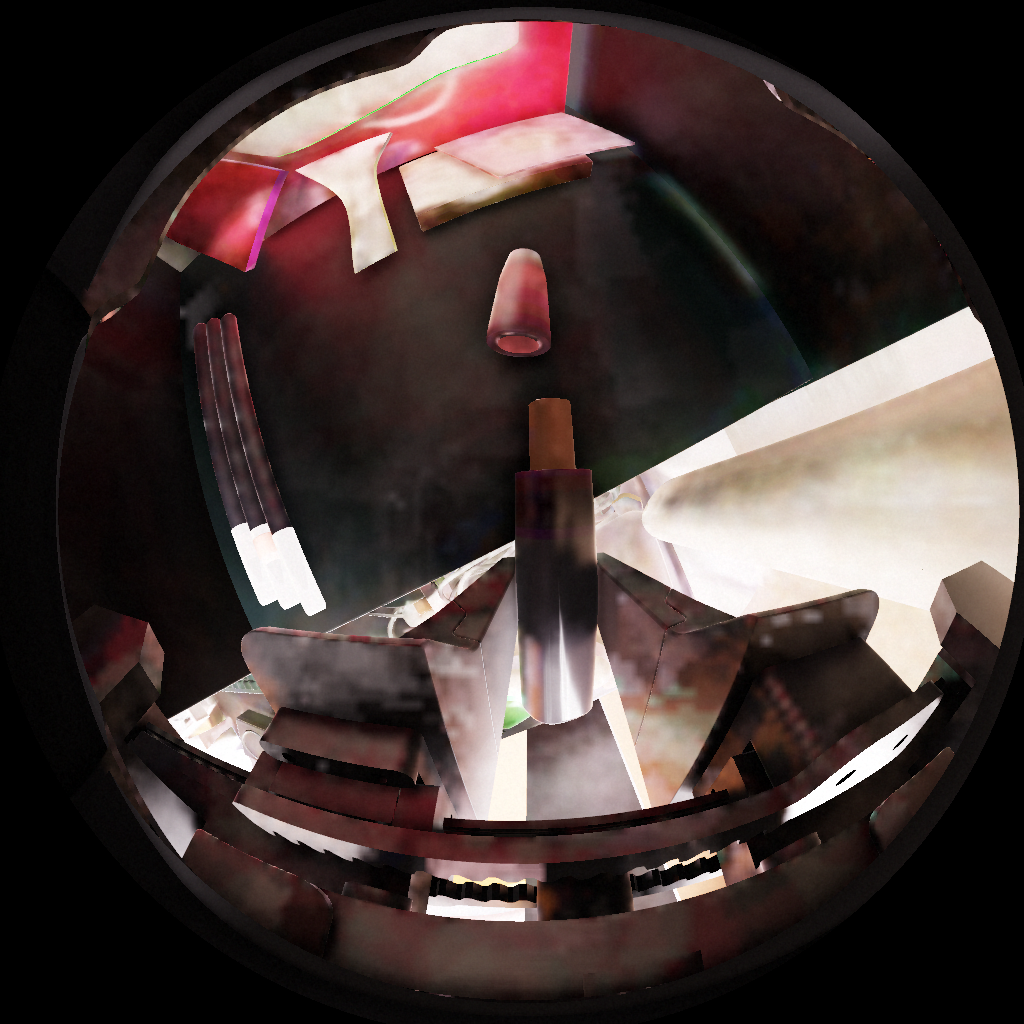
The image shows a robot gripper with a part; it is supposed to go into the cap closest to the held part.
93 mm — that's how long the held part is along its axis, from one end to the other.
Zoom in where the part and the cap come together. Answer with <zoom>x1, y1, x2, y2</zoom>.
<zoom>420, 290, 690, 560</zoom>
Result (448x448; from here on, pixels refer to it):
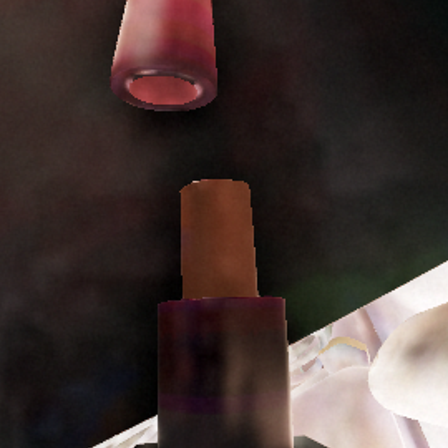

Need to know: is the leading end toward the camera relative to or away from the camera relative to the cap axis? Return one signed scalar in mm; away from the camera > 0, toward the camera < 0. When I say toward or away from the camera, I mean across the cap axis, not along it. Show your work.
Leading end at [214, 186], cap at [163, 90]
Gap along the axis ≈ 18.0 mm
Pushed straight in, it lands at [219, 91]
Its miss has a component of 3.3 px toward the camera
Scale that way ≈ 2.51 px/mm
Offset = 3.3 / 2.51 = 1.3 mm
So: -1.3

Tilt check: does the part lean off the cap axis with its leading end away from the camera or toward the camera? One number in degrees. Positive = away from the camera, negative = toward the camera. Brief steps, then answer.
If it were straight, the part would be seen about 72° from end-on
It's seen about 77° from end-on
Its back end leans 77 - 72 = 5° away from the camera, so its leading end points toward the camera
So: -5

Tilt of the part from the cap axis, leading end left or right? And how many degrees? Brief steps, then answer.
Leading end at [214, 186]
30 mm back along its center line: [223, 364]
If it were straight, that would be at [203, 364]
The difference has a component of 21.3 px right
At about 6.09 px/mm, that's 21.3 / 6.09 = 3.5 mm
Its back end leans asin(3.5 / 30) = 7° that way, so its leading end points left
So: left, 7°

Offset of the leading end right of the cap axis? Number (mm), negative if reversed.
9.9

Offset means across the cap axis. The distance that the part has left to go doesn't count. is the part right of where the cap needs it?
yes
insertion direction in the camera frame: [0.07, -1.00, 0.01]
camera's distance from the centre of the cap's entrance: 11.1 cm
